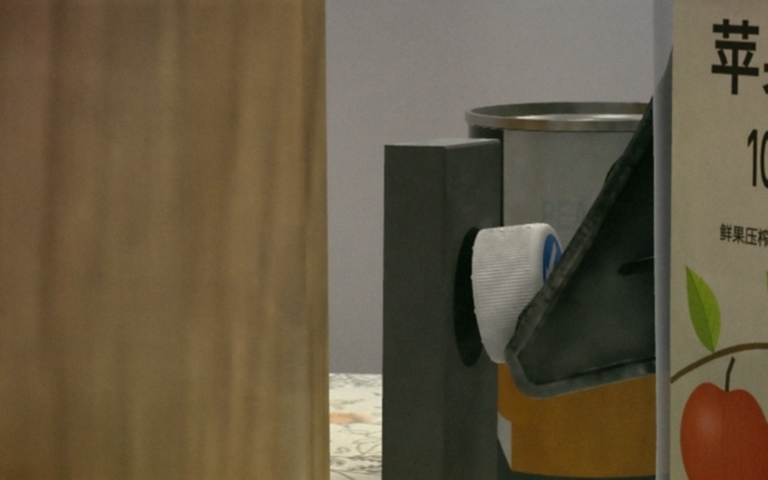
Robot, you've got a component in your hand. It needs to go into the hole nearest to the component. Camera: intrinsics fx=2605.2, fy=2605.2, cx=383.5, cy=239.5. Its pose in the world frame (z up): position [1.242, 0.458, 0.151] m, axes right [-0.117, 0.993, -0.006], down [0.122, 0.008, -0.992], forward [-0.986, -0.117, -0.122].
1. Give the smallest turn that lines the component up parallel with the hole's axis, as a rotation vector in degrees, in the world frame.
[-8, 1, -1]
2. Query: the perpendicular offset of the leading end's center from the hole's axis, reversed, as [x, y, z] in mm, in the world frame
[-0.3, 0.0, -0.3]
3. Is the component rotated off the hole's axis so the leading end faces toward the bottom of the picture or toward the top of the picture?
Down
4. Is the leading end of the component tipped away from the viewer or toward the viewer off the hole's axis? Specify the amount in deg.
Toward, 0.2°
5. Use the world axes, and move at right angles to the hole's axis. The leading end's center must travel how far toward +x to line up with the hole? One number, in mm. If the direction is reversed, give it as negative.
-0.3
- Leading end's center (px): (489, 296)
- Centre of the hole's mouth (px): (472, 296)
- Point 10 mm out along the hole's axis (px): (515, 298)
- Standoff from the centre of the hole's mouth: 4.0 mm
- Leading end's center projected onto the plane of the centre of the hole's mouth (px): (471, 295)
